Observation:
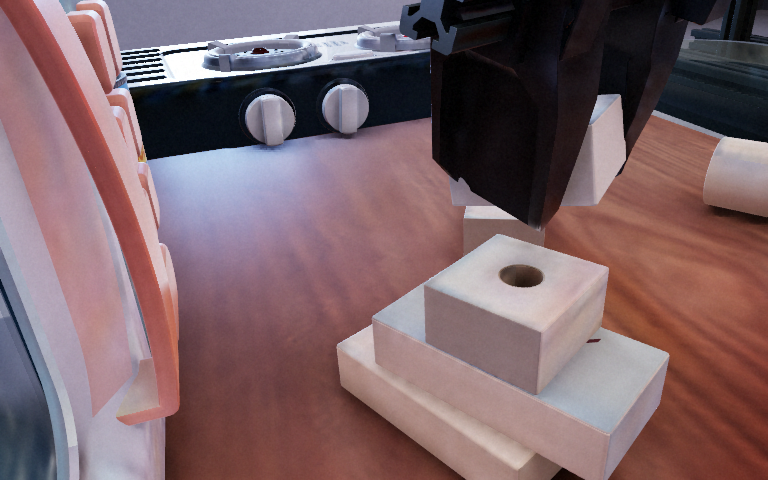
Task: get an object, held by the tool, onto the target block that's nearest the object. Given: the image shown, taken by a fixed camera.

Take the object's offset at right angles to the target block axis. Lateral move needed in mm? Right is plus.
-4.0 mm

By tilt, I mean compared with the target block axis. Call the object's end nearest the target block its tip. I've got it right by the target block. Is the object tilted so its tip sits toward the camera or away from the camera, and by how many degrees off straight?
Tip toward the camera, 5°

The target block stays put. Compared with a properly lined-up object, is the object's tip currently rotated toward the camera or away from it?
The tip is rotated 5° toward the camera.

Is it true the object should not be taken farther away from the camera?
Yes

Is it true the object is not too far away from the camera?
No

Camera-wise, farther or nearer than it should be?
Farther

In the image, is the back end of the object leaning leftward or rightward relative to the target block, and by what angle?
Leftward, 9°
